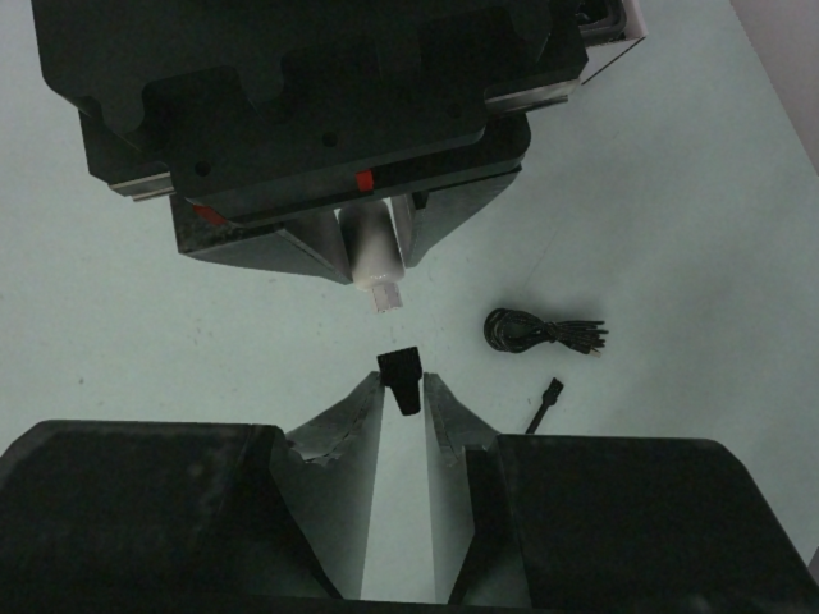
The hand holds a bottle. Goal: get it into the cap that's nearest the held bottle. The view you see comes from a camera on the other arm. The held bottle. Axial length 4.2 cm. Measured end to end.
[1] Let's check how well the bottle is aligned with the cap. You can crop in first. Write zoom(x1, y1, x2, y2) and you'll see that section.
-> zoom(290, 180, 480, 370)
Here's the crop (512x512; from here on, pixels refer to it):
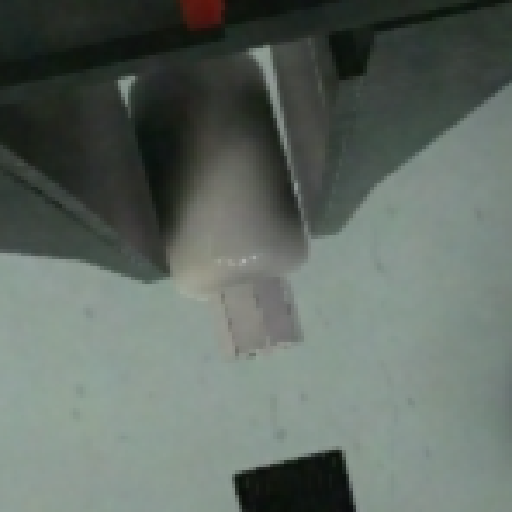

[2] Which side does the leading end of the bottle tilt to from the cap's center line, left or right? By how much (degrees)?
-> Right, 1°

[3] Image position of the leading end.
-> (264, 352)

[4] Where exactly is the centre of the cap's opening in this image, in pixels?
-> (287, 460)

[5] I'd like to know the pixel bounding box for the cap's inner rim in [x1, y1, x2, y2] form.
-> [240, 449, 333, 472]

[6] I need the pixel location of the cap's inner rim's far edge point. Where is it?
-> (286, 460)

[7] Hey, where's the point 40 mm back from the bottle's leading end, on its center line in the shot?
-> (195, 84)

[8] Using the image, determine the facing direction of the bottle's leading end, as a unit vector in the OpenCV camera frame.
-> [0.25, 0.96, -0.09]

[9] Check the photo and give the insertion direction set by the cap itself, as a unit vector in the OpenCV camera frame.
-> [0.24, 0.97, -0.09]

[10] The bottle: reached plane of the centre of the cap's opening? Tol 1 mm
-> No

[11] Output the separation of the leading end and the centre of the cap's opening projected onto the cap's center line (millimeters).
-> 16 mm

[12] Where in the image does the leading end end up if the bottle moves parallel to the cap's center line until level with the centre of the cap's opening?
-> (290, 460)

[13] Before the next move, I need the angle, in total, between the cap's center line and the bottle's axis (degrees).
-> 1°
